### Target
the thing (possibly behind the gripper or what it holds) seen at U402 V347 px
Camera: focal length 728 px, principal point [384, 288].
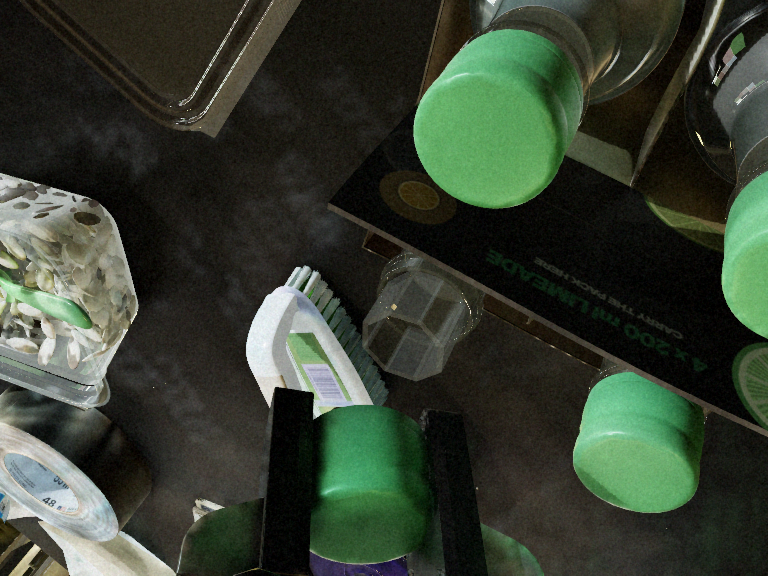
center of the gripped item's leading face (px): [362, 445]
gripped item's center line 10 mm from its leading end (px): [363, 489]
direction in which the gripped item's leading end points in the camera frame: [-0.04, -0.65, 0.76]
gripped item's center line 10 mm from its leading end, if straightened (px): [340, 485]
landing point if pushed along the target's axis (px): [409, 358]

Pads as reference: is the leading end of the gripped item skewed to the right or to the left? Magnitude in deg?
1° right

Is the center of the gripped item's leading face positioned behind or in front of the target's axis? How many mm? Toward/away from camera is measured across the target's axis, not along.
2.2 mm behind

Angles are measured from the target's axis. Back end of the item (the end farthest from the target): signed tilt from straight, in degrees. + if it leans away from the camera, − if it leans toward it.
-8°

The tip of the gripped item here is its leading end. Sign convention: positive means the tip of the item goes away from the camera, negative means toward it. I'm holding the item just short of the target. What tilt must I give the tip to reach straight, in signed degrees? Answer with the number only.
-8

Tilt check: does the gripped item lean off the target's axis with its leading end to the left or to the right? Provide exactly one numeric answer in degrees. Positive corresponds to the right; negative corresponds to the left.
-23

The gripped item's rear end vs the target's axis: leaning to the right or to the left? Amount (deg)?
23° right
